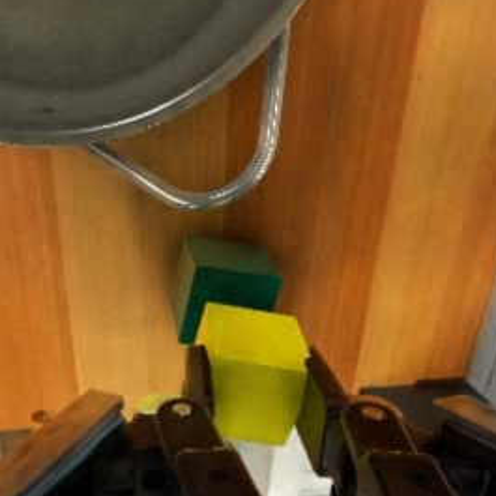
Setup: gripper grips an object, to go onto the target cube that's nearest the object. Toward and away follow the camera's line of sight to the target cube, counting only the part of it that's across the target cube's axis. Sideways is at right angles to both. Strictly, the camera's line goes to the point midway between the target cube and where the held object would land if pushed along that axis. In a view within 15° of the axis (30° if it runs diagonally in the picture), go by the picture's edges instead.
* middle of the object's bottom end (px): (238, 345)
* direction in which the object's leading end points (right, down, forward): [0.02, -0.54, 0.84]
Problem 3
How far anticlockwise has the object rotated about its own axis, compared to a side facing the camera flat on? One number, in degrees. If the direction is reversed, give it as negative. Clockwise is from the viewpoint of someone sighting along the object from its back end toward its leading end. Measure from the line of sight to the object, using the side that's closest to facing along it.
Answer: -25
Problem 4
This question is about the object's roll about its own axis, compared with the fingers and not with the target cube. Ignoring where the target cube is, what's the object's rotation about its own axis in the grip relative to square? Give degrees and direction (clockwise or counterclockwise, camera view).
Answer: 11° clockwise
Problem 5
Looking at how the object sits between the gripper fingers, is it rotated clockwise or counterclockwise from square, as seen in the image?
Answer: Clockwise
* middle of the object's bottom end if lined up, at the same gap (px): (234, 323)
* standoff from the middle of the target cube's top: 8 mm
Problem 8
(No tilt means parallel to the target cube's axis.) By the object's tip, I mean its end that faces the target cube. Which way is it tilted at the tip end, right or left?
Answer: right
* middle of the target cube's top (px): (229, 312)
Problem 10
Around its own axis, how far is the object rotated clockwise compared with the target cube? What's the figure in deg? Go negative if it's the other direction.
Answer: 1
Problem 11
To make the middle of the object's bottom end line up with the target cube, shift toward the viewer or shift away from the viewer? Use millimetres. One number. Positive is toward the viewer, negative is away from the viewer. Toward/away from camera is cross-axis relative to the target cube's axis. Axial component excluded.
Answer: 8
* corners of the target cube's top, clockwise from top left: (196, 265), (285, 277), (260, 354), (177, 344)
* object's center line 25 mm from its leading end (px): (249, 395)
